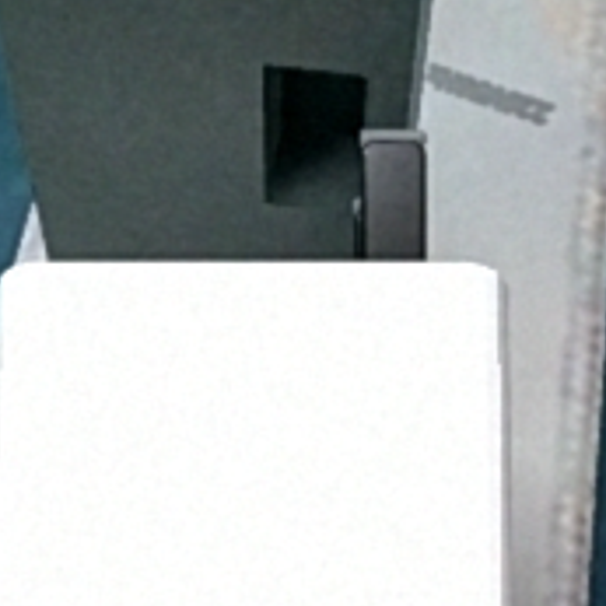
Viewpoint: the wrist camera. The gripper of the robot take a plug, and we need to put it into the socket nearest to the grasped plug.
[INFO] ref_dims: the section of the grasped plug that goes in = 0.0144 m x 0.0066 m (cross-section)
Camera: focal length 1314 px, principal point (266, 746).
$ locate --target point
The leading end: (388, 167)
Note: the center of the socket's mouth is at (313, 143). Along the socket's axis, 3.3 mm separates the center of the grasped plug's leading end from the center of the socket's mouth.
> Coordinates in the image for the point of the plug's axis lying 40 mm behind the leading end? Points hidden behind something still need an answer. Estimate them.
(389, 534)
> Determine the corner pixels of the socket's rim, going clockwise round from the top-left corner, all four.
(262, 63), (367, 75), (358, 215), (264, 203)
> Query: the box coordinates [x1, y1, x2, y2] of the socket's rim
[262, 63, 367, 215]
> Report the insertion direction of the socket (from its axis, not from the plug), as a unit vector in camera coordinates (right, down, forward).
[0.17, -0.91, 0.38]
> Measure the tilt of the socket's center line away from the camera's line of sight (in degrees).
43 deg
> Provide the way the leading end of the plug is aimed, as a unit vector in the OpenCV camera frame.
[0.01, -0.99, 0.12]
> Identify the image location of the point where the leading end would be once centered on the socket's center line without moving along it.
(308, 166)
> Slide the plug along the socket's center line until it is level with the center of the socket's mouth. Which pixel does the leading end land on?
(392, 144)
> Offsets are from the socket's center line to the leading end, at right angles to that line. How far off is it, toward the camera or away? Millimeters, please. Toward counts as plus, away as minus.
+2.1 mm
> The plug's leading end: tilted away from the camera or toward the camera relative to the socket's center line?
Toward
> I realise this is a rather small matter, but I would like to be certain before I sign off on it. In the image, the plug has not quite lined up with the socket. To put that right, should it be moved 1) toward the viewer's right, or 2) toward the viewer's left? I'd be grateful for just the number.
2
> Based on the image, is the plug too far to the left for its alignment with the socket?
No
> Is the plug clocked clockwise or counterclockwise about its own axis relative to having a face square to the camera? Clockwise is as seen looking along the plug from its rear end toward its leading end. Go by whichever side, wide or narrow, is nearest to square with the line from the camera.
Clockwise
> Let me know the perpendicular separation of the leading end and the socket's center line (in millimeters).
8.7 mm
